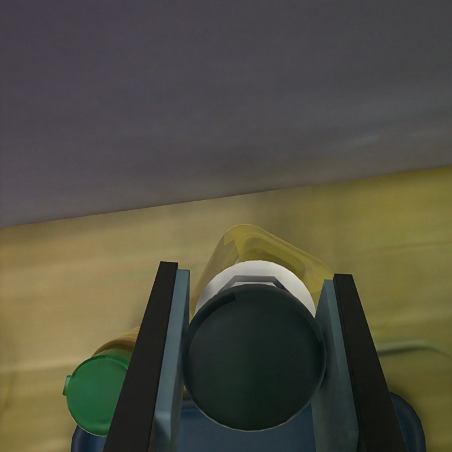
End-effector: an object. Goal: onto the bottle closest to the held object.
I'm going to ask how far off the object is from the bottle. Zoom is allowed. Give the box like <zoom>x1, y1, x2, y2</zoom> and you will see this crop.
<zoom>100, 182, 370, 452</zoom>
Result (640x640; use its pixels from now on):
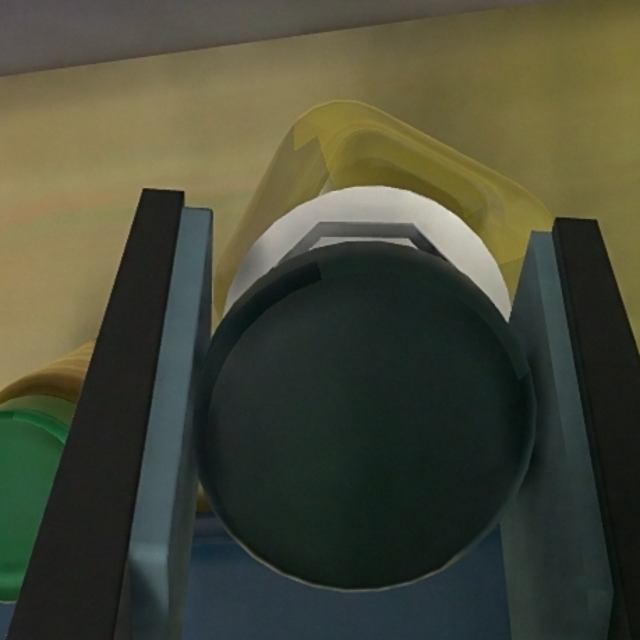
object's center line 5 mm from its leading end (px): (362, 416)
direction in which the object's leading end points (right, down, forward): [0.00, -0.03, 1.00]
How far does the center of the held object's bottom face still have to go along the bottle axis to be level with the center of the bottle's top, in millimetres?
Can't tell exactly from nearly end-on: about 6 to 21 mm. A side view would settle it.
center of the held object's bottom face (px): (359, 402)
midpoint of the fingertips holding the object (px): (357, 310)
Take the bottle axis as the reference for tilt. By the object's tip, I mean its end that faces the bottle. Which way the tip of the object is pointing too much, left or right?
It points too much to the left.
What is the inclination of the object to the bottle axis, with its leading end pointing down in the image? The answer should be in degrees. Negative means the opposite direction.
-4
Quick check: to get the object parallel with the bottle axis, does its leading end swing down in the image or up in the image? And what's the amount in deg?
4° down
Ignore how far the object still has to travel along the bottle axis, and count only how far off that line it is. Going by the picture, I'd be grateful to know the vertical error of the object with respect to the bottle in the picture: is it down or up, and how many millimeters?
Down, 4.2 mm
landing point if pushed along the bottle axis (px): (363, 381)
